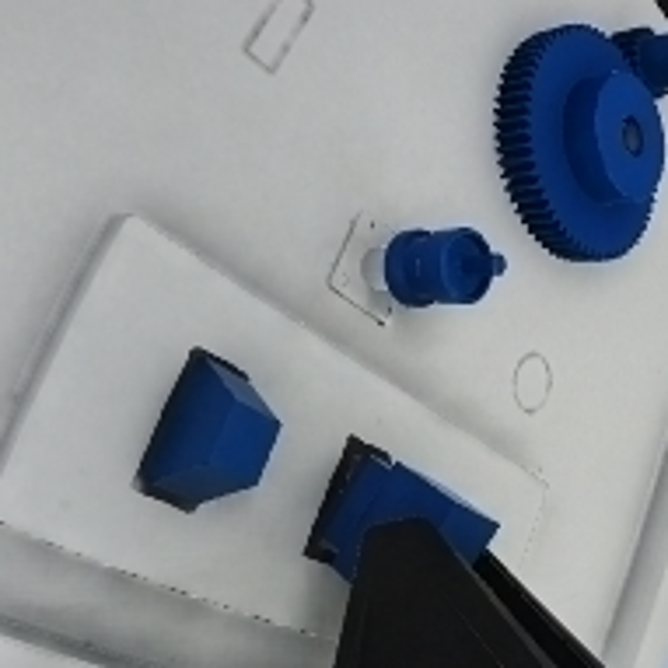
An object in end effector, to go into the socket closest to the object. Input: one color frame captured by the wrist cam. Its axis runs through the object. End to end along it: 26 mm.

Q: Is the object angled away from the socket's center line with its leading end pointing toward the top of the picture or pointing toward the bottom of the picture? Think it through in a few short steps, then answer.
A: Leading end at [355, 498]
10 mm back along its center line: [386, 523]
If it were straight, that would be at [392, 508]
The difference has a component of 16.0 px toward the bottom of the picture
At about 5.83 px/mm, that's 16.0 / 5.83 = 2.7 mm
Its back end leans asin(2.7 / 10) = 16° that way, so its leading end points toward the top of the picture
So: up

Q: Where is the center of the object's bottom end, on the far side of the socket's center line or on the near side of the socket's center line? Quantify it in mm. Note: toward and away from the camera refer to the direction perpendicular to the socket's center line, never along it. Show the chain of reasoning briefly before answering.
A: Leading end at [355, 498], socket at [356, 507]
Gap along the axis ≈ 2.8 mm
Pushed straight in, it lands at [346, 495]
Its miss has a component of 12.6 px to the near side
Scale that way ≈ 4.16 px/mm
Offset = 12.6 / 4.16 = 3.0 mm
So: 3.0 mm to the near side
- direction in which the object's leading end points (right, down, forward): [-0.61, -0.30, 0.73]
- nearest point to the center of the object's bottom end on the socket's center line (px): [365, 510]
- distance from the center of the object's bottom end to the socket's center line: 3.4 mm
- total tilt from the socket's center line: 16 degrees
